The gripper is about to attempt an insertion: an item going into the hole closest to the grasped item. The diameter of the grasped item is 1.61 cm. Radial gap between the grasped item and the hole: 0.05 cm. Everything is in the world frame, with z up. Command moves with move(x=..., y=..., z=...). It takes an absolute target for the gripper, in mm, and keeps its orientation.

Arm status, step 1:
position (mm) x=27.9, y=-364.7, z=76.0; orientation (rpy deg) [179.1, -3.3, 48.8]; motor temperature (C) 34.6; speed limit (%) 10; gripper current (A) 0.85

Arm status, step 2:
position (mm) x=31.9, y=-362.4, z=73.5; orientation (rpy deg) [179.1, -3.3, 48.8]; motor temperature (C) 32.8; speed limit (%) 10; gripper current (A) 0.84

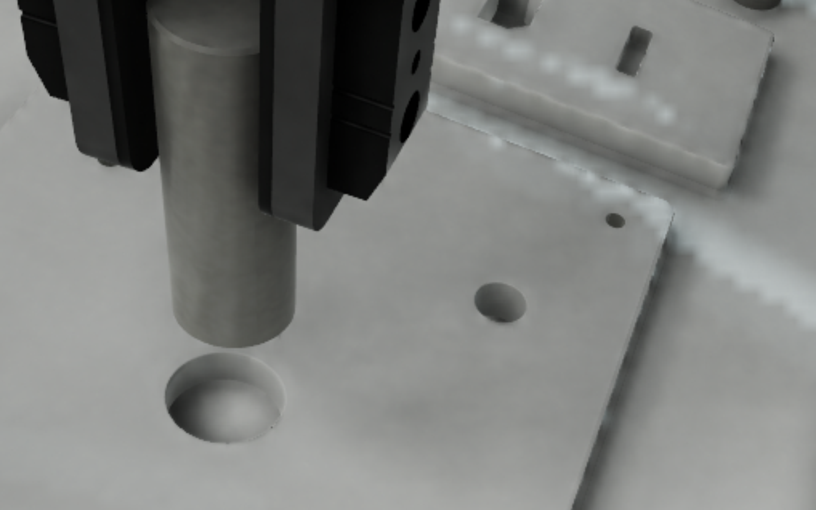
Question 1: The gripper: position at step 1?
x=27.9, y=-364.7, z=76.0
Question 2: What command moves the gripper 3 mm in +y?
move(x=31.9, y=-359.4, z=73.5)
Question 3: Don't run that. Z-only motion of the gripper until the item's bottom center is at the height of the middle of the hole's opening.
move(x=31.9, y=-362.4, z=48.0)
